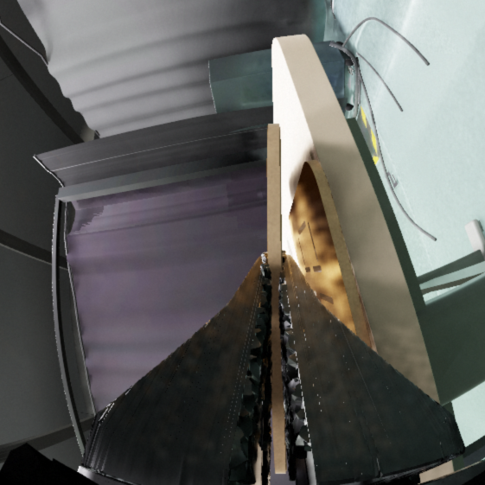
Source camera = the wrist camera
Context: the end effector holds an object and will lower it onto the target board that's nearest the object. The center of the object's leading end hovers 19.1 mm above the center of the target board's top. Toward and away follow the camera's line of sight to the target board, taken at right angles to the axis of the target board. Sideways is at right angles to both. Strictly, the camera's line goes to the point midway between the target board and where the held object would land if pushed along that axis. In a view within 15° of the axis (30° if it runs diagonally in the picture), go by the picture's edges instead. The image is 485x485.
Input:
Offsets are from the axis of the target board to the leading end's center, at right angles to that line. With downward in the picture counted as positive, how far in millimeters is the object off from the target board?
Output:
-19 mm
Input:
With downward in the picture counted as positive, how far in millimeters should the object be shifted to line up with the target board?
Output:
+19 mm
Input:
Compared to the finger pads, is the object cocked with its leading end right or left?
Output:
Right
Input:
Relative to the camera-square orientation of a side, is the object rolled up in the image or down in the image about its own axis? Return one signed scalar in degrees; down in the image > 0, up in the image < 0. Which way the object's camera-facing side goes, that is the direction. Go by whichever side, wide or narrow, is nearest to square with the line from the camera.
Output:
12.5
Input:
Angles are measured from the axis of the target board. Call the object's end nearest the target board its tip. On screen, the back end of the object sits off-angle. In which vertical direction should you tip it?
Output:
Down
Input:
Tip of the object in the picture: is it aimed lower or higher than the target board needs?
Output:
lower
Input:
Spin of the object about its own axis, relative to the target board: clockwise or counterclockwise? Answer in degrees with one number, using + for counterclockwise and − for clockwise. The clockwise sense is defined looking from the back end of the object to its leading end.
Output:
-8.9
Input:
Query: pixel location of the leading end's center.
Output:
[281, 290]
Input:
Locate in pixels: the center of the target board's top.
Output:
[323, 315]
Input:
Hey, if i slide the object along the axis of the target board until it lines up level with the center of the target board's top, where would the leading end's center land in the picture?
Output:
[316, 281]
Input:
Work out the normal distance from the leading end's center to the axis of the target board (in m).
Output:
0.022 m
